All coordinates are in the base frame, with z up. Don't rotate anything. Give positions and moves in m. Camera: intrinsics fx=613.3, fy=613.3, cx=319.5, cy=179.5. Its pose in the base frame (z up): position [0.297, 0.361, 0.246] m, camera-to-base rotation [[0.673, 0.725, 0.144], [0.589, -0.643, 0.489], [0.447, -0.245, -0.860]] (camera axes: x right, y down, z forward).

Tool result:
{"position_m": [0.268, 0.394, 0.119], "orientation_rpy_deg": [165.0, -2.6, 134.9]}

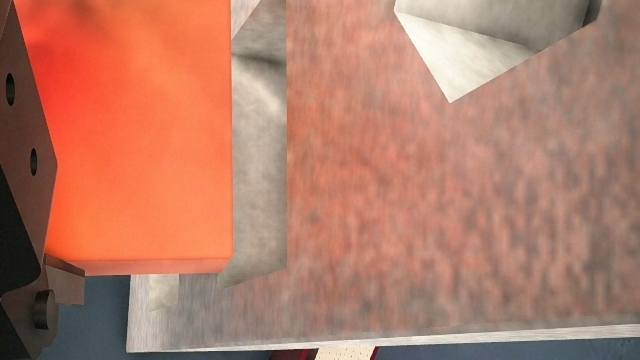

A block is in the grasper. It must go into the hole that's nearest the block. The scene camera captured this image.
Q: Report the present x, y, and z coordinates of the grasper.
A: [0.268, 0.394, 0.119]
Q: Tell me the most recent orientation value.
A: [165.0, -2.6, 134.9]
